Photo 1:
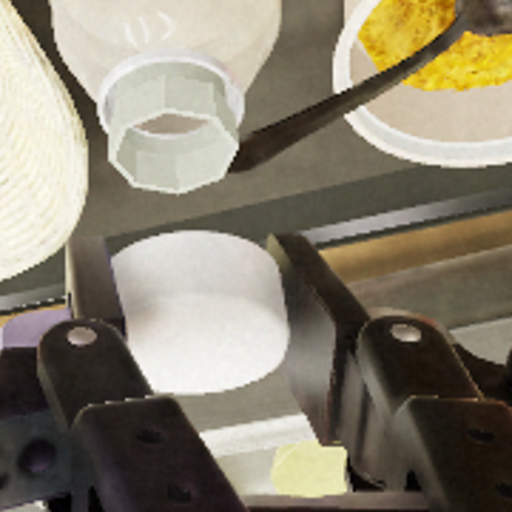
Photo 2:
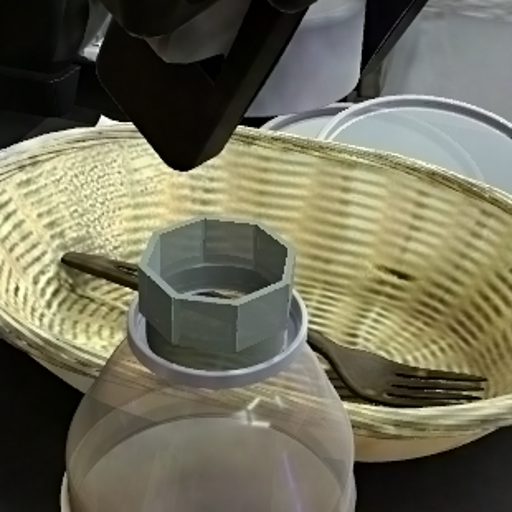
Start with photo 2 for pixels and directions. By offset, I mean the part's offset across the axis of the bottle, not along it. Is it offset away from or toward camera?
Toward

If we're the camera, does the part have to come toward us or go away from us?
away from us

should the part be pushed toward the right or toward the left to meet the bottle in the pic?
toward the left

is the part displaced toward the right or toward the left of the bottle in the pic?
toward the right
